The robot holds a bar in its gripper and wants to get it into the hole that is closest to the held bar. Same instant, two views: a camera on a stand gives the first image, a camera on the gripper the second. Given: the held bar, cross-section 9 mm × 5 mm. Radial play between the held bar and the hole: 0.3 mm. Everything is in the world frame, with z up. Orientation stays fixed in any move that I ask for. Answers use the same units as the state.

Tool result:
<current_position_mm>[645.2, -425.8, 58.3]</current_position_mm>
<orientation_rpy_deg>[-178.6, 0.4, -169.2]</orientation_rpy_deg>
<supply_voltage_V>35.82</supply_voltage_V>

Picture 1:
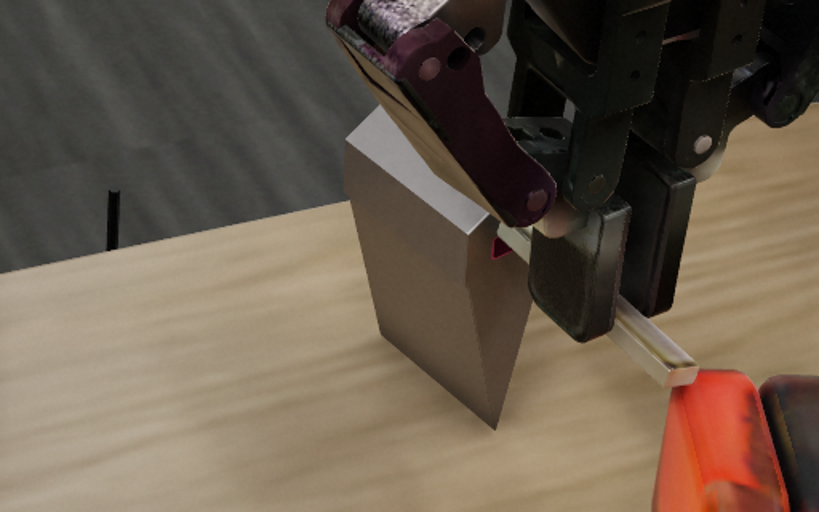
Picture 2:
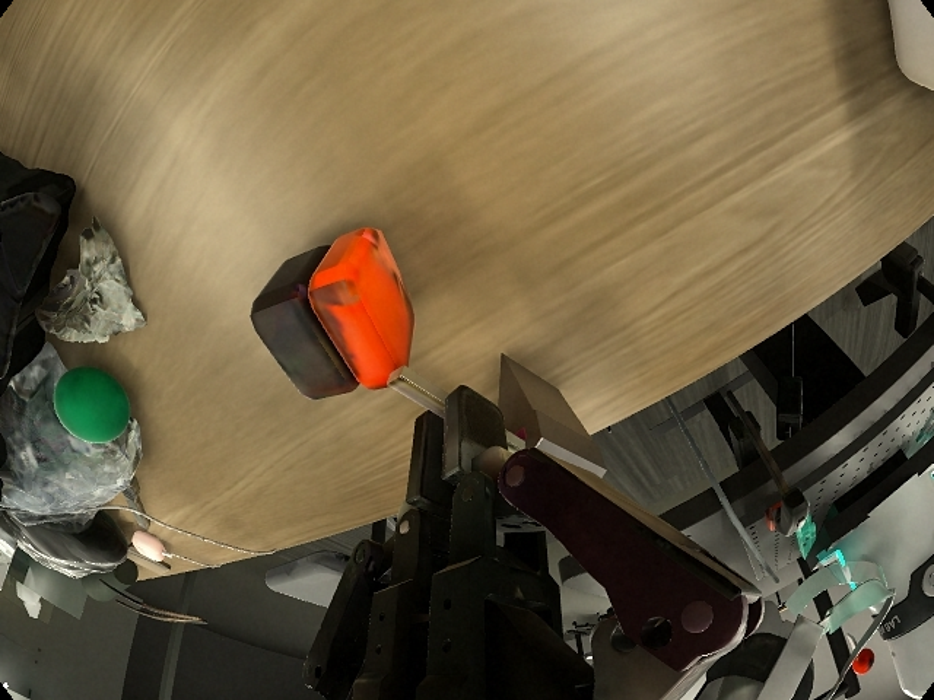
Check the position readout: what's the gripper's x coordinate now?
645.2 mm

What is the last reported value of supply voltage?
35.82 V
